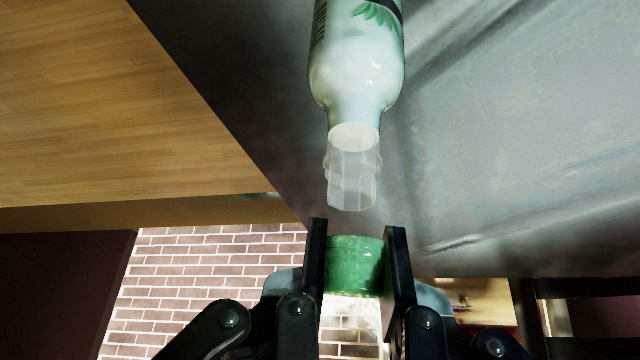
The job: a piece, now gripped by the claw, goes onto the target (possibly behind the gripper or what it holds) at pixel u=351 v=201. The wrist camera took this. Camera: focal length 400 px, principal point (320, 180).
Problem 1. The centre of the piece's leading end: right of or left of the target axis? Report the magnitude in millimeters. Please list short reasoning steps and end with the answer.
Leading end at (353, 241), target at (351, 201)
Gap along the axis ≈ 18.3 mm
Pushed straight on, it lands at (355, 198)
Its miss has a component of 4.1 px right
Scale that way ≈ 2.47 px/mm
Offset = 4.1 / 2.47 = 1.7 mm
So: 1.7 mm right

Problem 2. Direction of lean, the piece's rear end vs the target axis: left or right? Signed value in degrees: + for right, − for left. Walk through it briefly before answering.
Leading end at (353, 241)
10 mm back along its center line: (352, 268)
If it were straight, that would be at (353, 267)
The difference has a component of 0.7 px left
At about 2.71 px/mm, that's 0.7 / 2.71 = 0.3 mm
Its rear end leans asin(0.3 / 10) = 2° that way, so its leading end points right
So: -2

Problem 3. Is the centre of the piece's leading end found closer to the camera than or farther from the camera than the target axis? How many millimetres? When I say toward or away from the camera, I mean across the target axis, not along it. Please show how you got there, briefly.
Leading end at (353, 241), target at (351, 201)
Gap along the axis ≈ 18.3 mm
Pushed straight on, it lands at (355, 198)
Its miss has a component of 2.5 px closer to the camera
Scale that way ≈ 1.1 px/mm
Offset = 2.5 / 1.1 = 2.3 mm
So: 2.3 mm closer

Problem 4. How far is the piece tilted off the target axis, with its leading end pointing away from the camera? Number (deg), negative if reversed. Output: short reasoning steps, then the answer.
If it were straight, the piece would be seen about 69° from end-on
It's seen about 79° from end-on
Its rear end leans 79 - 69 = 10° farther from the camera, so its leading end points closer to the camera
So: -10
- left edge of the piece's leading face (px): (321, 239)
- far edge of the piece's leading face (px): (353, 247)
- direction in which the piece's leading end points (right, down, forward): [0.08, -0.94, 0.32]
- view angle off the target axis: 64°
